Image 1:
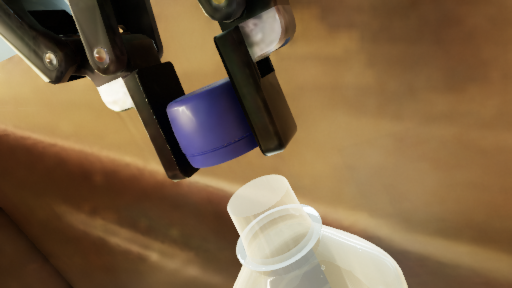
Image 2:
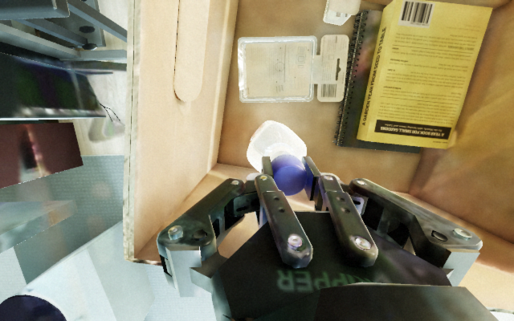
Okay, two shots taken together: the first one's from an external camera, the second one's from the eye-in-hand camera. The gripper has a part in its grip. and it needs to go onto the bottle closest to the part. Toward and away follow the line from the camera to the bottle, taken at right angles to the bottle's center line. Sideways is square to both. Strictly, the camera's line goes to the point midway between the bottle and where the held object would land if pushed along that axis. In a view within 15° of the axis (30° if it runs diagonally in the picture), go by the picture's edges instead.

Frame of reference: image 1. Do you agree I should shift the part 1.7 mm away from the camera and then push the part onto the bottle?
Not yet. That move goes the wrong way. Tilt the part's back end 4 degrees left and 9 degrees towards the camera, pivoting on its leading end. Move the part 1.7 mm towards the camera. Then slide it straight on.
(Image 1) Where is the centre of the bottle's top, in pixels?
(257, 194)
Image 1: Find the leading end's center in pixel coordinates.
(232, 148)
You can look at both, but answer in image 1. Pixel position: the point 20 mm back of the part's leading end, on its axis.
(208, 92)
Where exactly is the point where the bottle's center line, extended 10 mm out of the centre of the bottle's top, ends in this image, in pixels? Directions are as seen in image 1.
(244, 171)
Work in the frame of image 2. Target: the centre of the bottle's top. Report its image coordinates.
(281, 162)
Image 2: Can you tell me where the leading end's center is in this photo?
(285, 169)
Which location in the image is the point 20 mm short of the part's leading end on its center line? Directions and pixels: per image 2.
(288, 180)
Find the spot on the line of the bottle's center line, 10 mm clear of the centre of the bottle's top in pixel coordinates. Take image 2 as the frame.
(283, 165)
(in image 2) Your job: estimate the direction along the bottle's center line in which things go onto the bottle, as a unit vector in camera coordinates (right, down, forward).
[0.00, -0.22, 0.97]
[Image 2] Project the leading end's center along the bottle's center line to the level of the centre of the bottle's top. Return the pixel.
(282, 163)
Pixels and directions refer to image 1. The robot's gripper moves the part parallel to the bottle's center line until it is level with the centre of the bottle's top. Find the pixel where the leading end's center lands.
(255, 192)
